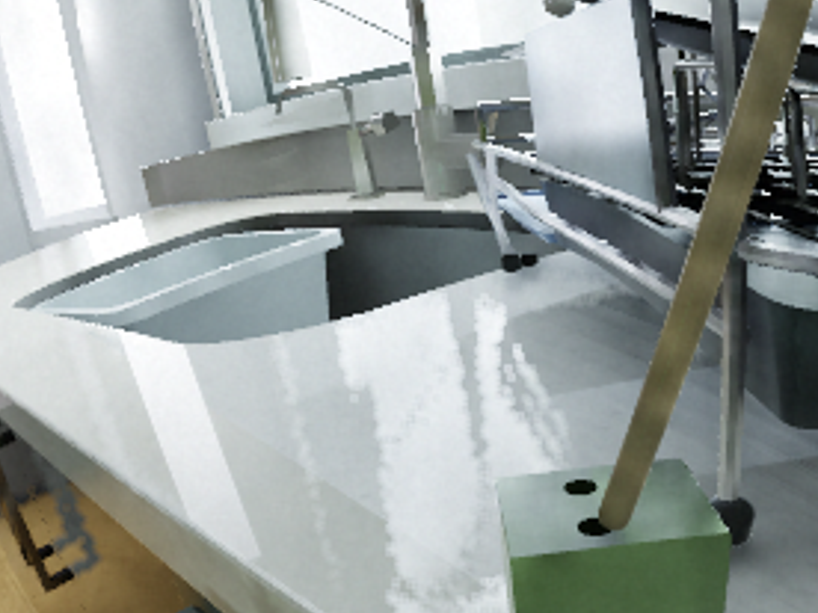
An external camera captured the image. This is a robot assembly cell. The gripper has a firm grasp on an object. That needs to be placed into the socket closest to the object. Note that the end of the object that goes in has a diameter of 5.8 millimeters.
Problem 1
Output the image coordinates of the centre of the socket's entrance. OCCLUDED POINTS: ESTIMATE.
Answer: (595,526)

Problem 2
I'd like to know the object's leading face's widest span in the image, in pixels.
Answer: 32

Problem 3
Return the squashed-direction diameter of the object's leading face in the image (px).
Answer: 19

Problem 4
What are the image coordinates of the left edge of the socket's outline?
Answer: (576,526)

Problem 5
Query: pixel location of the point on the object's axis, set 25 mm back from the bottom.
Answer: (656,404)

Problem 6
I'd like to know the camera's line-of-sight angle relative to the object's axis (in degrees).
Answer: 54

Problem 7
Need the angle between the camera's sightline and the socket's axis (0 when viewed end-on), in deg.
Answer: 59

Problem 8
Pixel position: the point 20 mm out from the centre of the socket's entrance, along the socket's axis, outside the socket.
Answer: (591,424)

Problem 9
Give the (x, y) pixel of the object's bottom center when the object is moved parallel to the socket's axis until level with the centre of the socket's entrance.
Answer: (611,532)

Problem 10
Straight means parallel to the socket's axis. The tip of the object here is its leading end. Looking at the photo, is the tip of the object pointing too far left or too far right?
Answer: It's pointing too far left.

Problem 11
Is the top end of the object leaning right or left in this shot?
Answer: Right.

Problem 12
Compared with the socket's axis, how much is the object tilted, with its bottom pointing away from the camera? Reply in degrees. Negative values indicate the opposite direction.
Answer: 8

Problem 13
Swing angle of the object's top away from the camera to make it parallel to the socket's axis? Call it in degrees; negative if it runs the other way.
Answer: 8

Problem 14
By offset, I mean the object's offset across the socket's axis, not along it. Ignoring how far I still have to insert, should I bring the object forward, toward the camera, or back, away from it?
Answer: I should bring it back.

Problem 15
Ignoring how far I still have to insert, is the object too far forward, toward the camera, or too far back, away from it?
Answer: It's too far forward.
